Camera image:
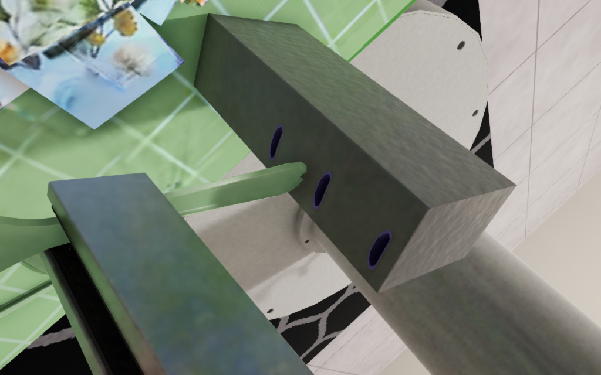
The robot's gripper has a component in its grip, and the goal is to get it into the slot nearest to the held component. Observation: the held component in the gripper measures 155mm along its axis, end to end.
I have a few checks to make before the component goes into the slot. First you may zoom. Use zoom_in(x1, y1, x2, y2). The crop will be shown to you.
zoom_in(160, 50, 390, 280)
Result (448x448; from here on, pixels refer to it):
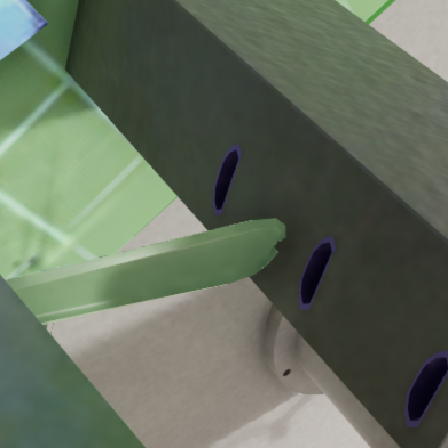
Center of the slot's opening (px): (314, 271)
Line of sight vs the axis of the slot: 49°
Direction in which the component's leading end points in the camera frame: [0.63, -0.17, 0.76]
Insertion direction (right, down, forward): [0.77, -0.13, 0.62]
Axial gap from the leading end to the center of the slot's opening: 9.0 mm
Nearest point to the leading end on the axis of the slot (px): (280, 277)
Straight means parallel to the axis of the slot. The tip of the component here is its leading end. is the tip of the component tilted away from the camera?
yes
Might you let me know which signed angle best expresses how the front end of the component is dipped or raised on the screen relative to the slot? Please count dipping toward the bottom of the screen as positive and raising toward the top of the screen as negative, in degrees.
-4°
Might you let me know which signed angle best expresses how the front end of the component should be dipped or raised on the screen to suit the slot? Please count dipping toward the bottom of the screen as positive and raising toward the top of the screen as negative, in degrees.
+4°
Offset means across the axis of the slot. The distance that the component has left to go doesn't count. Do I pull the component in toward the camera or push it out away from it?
Push it out away from the camera, 0.9 mm.
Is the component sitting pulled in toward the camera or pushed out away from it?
Pulled in toward the camera, 0.9 mm.
